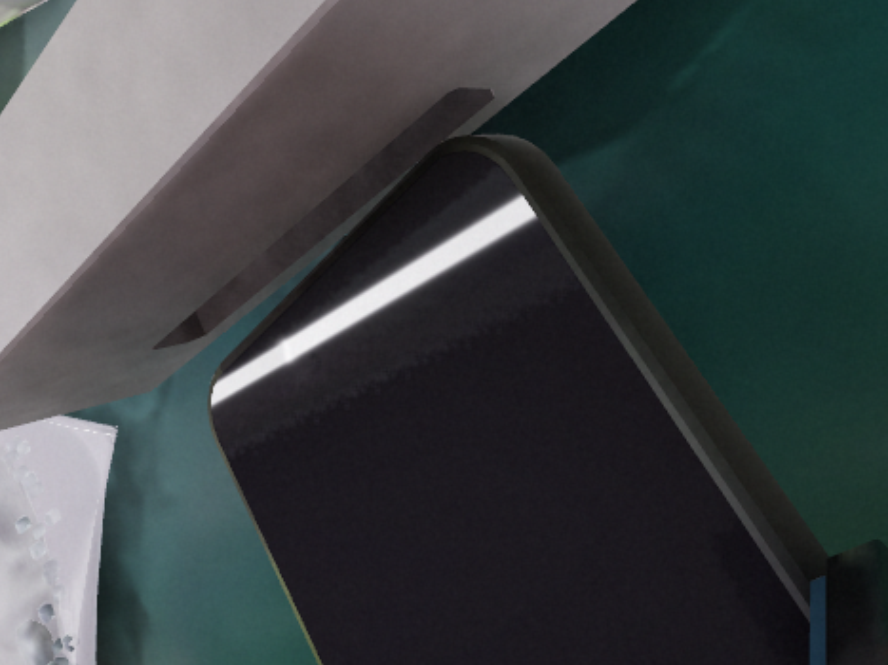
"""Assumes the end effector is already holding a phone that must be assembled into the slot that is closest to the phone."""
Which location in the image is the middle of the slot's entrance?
(301, 238)
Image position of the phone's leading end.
(329, 266)
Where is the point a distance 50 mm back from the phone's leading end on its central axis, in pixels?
(497, 568)
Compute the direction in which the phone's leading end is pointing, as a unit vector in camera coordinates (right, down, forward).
[-0.45, -0.81, 0.37]
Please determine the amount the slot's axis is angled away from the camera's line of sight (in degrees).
73°
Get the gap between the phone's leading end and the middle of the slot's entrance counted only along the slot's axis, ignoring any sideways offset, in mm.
6.7 mm
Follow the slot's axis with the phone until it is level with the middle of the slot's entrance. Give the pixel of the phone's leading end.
(312, 230)
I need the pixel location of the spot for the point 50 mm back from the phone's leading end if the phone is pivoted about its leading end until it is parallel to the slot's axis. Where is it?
(479, 576)
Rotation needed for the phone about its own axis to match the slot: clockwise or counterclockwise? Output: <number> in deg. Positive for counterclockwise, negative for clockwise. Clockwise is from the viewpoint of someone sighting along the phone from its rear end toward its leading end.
-1
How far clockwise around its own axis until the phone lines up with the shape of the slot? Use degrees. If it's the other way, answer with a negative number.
1
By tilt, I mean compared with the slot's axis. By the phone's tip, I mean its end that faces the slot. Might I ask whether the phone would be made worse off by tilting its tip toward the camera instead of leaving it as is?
No
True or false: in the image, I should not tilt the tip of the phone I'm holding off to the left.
True
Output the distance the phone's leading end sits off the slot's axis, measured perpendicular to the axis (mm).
2.7 mm
